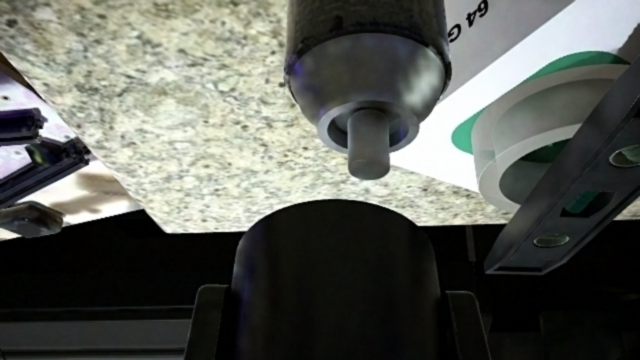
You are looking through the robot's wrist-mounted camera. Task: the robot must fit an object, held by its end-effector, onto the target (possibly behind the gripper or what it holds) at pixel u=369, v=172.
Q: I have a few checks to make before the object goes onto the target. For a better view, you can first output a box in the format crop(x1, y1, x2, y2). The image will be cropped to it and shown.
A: crop(170, 20, 510, 360)
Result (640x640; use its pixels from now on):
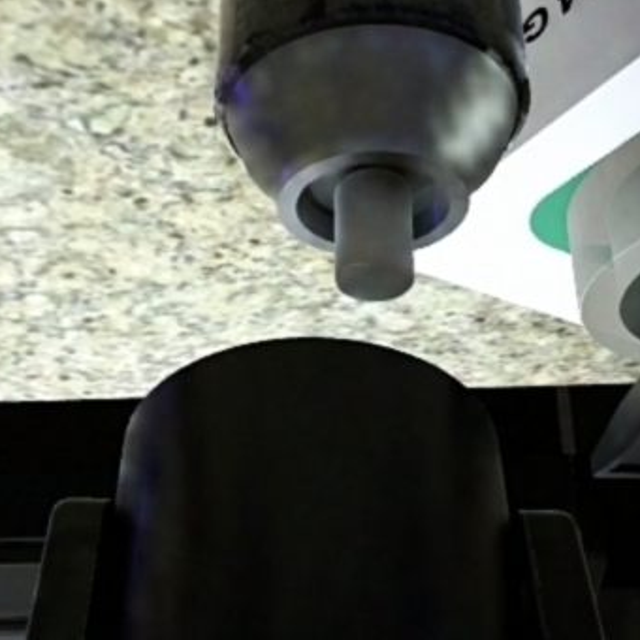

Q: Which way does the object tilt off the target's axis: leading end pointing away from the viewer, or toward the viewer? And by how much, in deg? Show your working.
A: If it were straight, the object would be seen about 70° from end-on
It's seen about 54° from end-on
Its rear end leans 70 - 54 = 16° toward the viewer, so its leading end points away from the viewer
Final answer: 16 degrees away

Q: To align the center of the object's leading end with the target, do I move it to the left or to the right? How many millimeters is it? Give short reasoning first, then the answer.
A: Leading end at [310, 460], target at [374, 286]
Gap along the axis ≈ 27.5 mm
Pushed straight on, it lands at [311, 286]
Its miss has a component of 63.4 px to the left
Scale that way ≈ 6.68 px/mm
Offset = 63.4 / 6.68 = 9.5 mm
Final answer: 9.5 mm right

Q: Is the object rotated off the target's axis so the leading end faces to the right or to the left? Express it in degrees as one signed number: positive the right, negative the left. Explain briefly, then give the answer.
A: Leading end at [310, 460]
20 mm back along its center line: [310, 590]
If it were straight, that would be at [309, 607]
The difference has a component of 2.1 px to the right
At about 7.84 px/mm, that's 2.1 / 7.84 = 0.3 mm
Its rear end leans asin(0.3 / 20) = 1° that way, so its leading end points to the left
Final answer: -1

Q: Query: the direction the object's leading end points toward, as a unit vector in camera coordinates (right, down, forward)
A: [0.02, -0.71, 0.70]

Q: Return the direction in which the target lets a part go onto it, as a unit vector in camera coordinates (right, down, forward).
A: [0.02, -0.88, 0.47]
